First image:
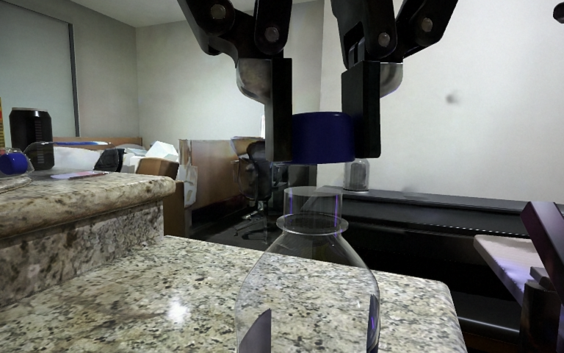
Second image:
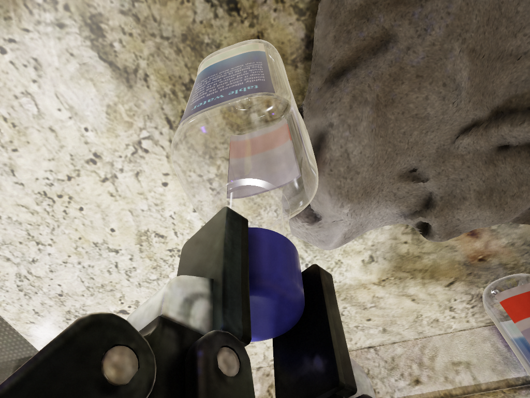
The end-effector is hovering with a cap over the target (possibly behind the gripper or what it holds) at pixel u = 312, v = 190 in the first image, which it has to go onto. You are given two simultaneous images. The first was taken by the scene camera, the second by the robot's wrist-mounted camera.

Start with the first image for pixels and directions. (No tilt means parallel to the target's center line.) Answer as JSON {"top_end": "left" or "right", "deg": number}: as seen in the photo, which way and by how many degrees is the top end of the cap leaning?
{"top_end": "left", "deg": 4.0}

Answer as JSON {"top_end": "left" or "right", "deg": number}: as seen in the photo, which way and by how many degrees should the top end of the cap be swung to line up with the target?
{"top_end": "right", "deg": 4.0}

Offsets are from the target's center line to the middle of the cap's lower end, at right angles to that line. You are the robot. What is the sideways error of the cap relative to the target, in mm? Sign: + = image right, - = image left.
+1.6 mm

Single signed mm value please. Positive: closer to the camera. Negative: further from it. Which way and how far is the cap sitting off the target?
0.9

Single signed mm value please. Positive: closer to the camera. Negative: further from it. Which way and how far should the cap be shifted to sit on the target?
-0.9

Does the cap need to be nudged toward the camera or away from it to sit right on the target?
Away from it

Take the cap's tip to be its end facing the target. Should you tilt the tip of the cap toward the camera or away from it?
away

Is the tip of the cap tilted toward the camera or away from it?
toward
